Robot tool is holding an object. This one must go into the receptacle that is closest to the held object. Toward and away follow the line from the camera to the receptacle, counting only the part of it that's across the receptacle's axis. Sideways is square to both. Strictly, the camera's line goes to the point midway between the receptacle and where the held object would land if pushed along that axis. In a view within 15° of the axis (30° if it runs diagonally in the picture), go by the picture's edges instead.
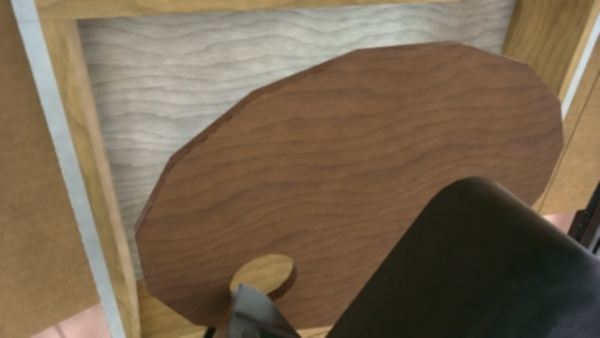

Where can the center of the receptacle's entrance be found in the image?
(361, 177)
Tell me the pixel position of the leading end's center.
(377, 201)
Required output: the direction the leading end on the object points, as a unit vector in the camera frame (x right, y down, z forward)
[-0.38, -0.52, 0.77]
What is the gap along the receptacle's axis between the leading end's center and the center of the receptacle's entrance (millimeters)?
20.8
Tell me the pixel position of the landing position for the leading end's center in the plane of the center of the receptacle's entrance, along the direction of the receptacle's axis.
(352, 170)
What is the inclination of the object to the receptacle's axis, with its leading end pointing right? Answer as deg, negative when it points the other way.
-1
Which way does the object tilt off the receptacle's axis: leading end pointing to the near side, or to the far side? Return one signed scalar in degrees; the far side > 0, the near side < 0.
-1
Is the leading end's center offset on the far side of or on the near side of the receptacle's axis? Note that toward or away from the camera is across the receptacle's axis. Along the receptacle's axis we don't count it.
near side
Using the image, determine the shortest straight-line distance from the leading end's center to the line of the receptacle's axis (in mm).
6.2
